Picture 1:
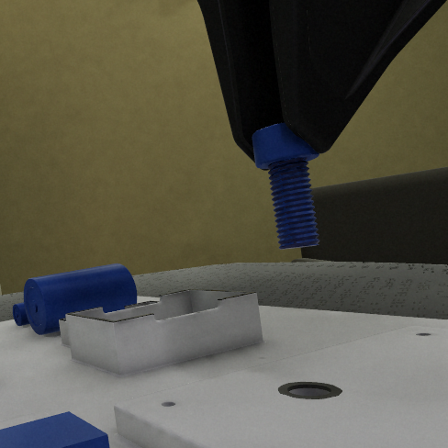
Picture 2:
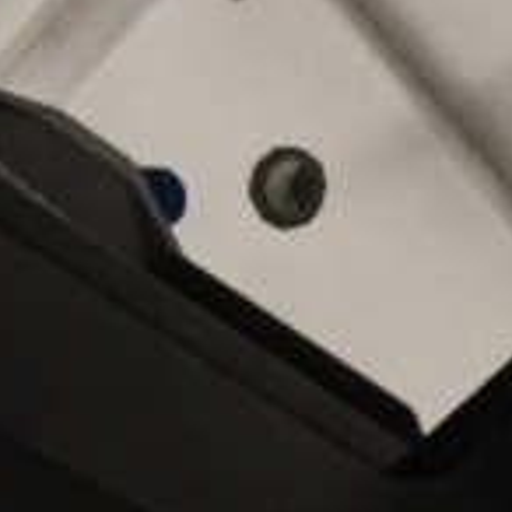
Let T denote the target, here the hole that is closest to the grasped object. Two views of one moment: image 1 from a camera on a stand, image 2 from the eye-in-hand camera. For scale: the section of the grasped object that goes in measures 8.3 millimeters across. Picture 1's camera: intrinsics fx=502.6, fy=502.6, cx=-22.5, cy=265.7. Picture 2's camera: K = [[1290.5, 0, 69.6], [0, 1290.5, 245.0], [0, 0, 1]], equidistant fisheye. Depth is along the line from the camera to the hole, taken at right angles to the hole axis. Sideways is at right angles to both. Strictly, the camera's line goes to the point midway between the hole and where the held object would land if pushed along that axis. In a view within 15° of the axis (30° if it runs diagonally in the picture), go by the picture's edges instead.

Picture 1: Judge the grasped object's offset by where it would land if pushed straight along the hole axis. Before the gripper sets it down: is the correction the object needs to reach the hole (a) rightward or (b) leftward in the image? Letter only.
b
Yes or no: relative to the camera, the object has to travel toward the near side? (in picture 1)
No
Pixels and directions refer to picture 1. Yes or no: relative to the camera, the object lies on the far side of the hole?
No
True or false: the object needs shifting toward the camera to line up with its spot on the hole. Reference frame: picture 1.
False
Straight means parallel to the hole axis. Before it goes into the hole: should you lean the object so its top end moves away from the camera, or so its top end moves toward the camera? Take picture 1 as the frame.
toward
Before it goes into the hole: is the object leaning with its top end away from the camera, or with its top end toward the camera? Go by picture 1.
away
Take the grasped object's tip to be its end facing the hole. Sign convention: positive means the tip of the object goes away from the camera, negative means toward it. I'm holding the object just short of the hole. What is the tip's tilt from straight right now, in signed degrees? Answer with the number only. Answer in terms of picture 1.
-5.9
